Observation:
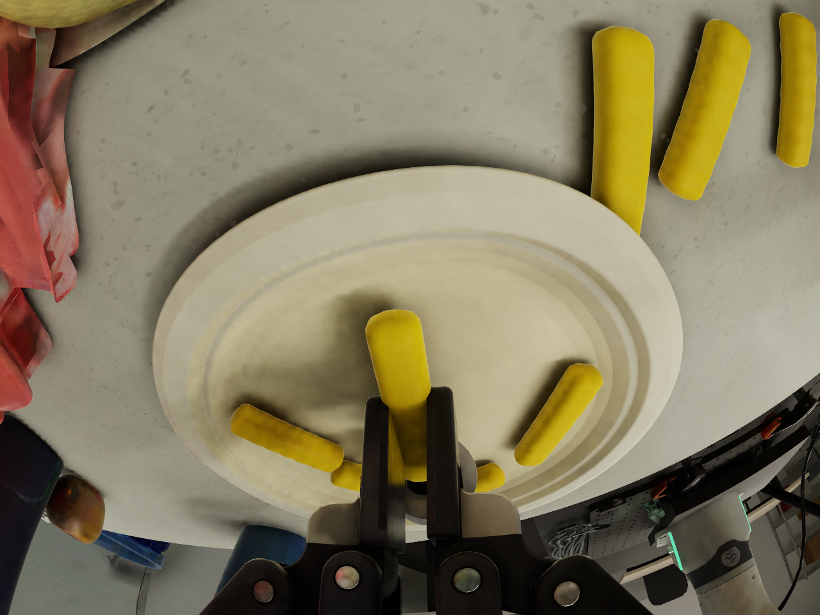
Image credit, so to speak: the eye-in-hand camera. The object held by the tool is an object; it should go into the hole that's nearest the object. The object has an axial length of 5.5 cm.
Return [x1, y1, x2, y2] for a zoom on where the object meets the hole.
[300, 360, 510, 570]
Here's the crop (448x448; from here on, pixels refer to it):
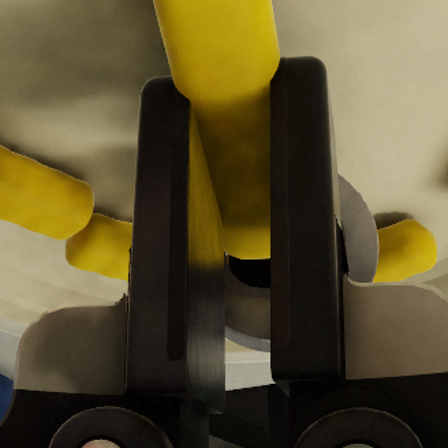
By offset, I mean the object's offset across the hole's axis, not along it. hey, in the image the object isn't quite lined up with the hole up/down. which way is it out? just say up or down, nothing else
down
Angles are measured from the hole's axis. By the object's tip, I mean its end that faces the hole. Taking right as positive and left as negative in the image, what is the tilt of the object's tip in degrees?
7°
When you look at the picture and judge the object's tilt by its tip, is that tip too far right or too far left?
The tip is too far right.
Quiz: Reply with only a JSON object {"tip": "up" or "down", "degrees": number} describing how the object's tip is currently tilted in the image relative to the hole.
{"tip": "down", "degrees": 24}
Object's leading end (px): [264, 242]
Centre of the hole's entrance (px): [279, 245]
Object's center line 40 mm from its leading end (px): [216, 18]
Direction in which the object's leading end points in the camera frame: [0.15, 0.89, 0.42]
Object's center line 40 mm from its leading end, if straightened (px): [266, 145]
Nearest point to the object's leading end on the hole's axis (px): [280, 237]
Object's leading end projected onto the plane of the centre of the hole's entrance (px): [263, 250]
